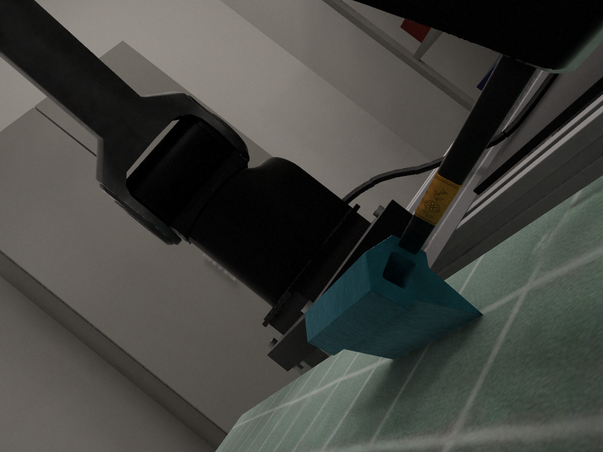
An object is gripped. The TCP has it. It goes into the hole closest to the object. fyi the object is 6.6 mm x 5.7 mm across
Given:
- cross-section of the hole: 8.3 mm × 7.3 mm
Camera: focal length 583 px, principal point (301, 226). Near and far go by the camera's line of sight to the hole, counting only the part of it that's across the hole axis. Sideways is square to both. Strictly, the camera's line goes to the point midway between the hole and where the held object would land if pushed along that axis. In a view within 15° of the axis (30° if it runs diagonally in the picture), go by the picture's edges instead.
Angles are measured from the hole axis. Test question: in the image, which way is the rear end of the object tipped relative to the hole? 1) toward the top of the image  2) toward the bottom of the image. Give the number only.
1
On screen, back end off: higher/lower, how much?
Higher, 8°
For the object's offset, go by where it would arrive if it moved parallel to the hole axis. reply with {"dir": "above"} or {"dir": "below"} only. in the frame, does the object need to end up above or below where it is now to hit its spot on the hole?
{"dir": "below"}
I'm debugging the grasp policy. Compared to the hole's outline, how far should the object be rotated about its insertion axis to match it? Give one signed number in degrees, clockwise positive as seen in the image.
-6°
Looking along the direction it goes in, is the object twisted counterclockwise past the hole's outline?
No.
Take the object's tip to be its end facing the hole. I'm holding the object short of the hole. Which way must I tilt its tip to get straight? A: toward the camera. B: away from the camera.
A
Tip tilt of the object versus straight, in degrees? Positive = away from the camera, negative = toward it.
+8°
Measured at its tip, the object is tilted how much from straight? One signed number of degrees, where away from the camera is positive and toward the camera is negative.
+8°
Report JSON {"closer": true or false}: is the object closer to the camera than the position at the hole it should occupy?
{"closer": false}
